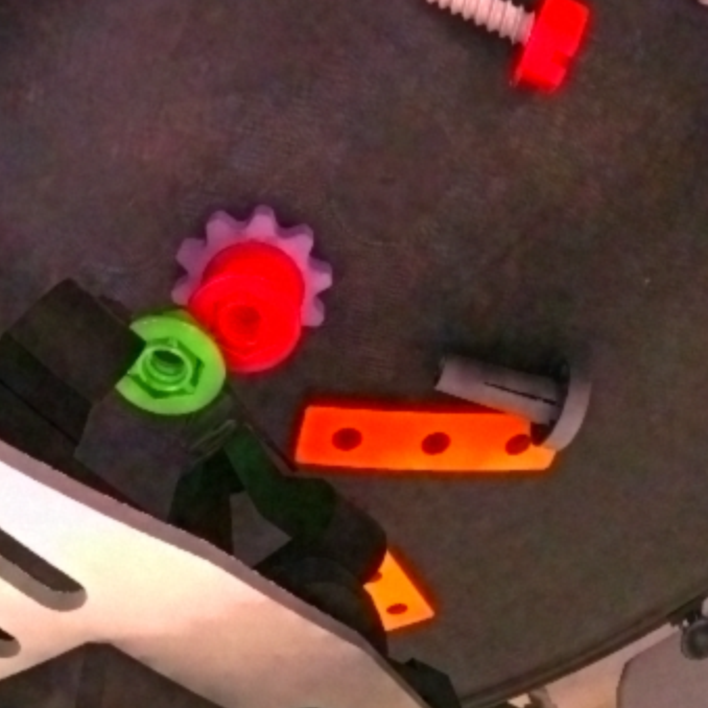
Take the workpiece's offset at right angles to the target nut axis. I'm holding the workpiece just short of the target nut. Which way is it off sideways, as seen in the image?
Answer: Left.
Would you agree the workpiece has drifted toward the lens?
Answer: No
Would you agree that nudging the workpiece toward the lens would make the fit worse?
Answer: No
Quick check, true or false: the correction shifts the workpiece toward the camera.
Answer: True
